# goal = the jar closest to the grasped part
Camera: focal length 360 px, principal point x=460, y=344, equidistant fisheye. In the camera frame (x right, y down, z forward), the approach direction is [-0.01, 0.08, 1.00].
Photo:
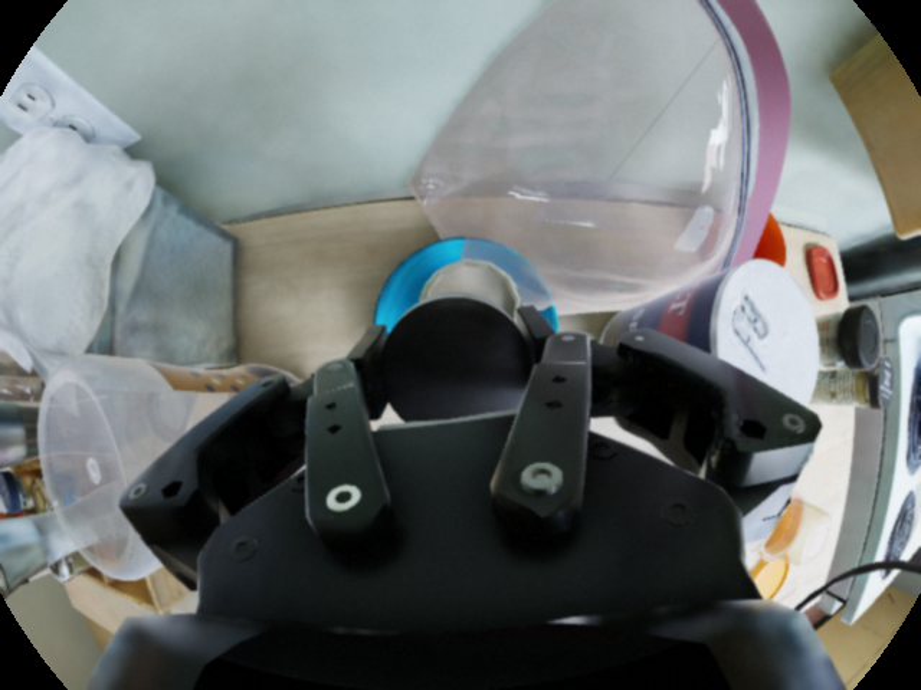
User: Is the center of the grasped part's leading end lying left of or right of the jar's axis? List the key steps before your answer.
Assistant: Bottom at x=455, y=362, jar at x=471, y=305
Gap along the axis ≈ 28.7 mm
Pushed straight on, it lands at x=456, y=364
Its miss has a component of 15.8 px left
Scale that way ≈ 2.3 px/mm
Offset = 15.8 / 2.3 = 6.9 mm
=> left
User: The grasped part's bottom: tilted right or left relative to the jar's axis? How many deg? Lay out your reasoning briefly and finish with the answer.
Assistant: Bottom at x=455, y=362
10 mm back along its center line: x=455, y=372
If it were straight, that would be at x=455, y=361
The difference has a component of 0.2 px left
At about 3.07 px/mm, that's 0.2 / 3.07 = 0.1 mm
Its back end leans asin(0.1 / 10) = 1° that way, so its bottom points right
=> right, 1°
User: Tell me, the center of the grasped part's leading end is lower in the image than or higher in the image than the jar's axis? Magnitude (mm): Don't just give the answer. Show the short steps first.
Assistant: Bottom at x=455, y=362, jar at x=471, y=305
Gap along the axis ≈ 28.7 mm
Pushed straight on, it lands at x=456, y=364
Its miss has a component of 59.3 px down in the image
Scale that way ≈ 2.28 px/mm
Offset = 59.3 / 2.28 = 26.0 mm
=> lower, 26.0 mm
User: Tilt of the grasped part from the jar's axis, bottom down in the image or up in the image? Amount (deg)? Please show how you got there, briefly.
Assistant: Bottom at x=455, y=362
10 mm back along its center line: x=455, y=372
If it were straight, that would be at x=455, y=361
The difference has a component of 10.3 px down in the image
At about 3.07 px/mm, that's 10.3 / 3.07 = 3.4 mm
Its back end leans asin(3.4 / 10) = 20° that way, so its bottom points up in the image
=> up, 20°
